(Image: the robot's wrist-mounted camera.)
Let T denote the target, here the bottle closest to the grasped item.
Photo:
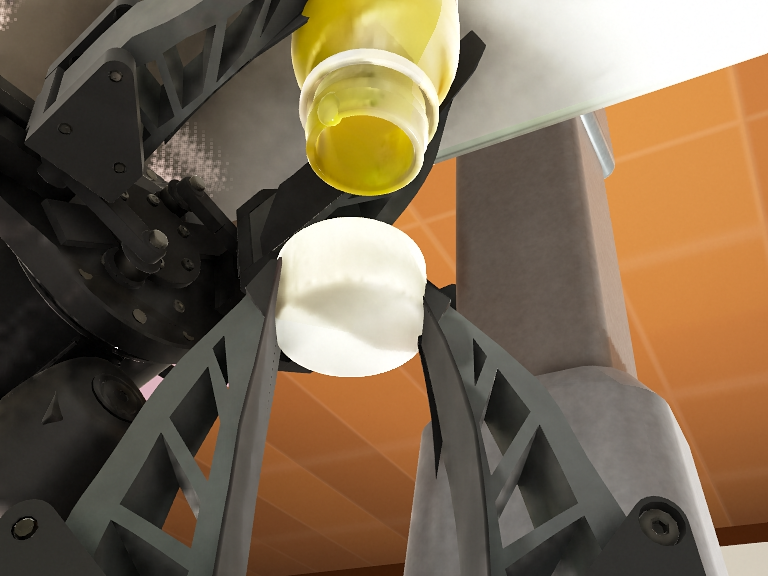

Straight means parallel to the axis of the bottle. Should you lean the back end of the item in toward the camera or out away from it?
away

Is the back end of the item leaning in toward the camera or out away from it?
toward

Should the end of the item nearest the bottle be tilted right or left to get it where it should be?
right

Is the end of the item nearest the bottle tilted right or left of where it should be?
left

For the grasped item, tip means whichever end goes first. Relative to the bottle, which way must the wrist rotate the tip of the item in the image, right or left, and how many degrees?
Right, 4 degrees

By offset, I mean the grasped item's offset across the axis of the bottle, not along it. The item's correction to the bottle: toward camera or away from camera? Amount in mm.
Toward camera, 11.1 mm.

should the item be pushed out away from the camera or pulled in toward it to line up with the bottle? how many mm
pulled in toward the camera, 11.1 mm

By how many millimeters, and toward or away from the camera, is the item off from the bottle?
11.1 mm away from the camera.
